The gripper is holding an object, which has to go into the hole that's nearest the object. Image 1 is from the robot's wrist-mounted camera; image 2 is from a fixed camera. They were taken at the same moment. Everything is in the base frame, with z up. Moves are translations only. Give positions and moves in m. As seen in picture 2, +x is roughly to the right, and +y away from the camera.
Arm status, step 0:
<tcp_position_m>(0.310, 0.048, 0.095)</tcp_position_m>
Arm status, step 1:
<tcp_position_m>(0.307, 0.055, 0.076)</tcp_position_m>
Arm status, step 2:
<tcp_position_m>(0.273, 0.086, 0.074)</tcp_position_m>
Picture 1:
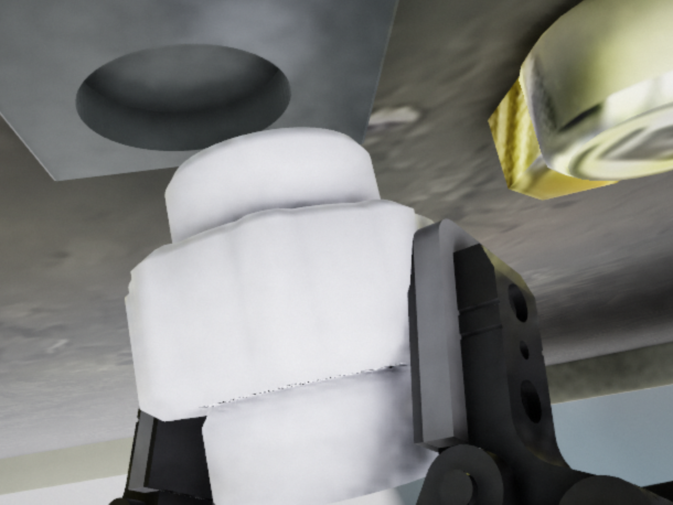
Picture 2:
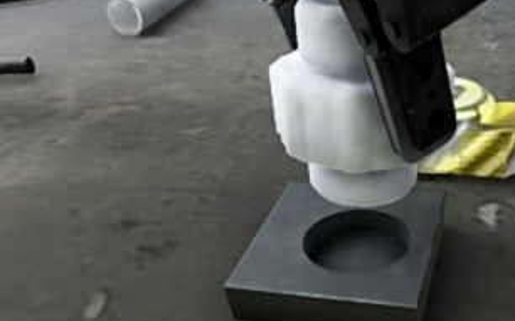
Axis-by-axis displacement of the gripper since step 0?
(-0.037, 0.038, -0.021)
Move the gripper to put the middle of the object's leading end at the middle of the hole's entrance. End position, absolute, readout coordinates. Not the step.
(0.270, 0.071, 0.057)
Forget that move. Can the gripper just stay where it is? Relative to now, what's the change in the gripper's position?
(0.000, 0.000, 0.000)
